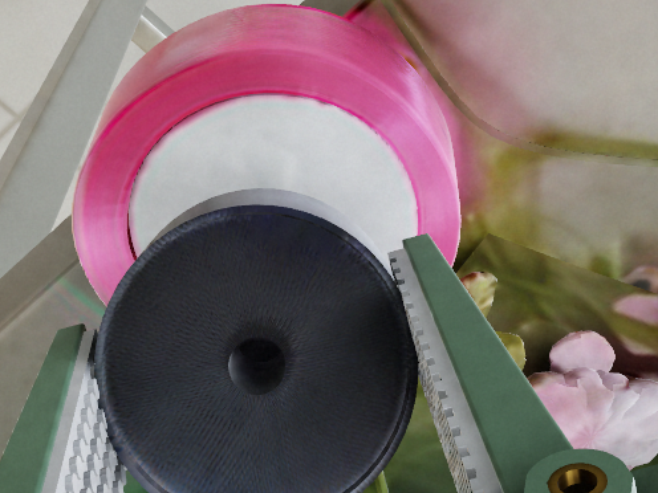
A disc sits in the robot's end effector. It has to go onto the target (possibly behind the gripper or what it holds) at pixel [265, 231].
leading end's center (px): [261, 332]
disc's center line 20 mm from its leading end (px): [257, 362]
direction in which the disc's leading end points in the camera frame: [-0.02, 0.05, 1.00]
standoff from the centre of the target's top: 31.4 mm
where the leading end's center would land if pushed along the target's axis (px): [270, 232]

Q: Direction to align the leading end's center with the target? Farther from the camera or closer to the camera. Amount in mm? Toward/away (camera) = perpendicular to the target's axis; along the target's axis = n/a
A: closer, 0.3 mm

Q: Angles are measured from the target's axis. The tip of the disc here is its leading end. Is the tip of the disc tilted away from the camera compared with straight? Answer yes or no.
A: yes

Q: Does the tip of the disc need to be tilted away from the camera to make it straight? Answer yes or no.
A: no
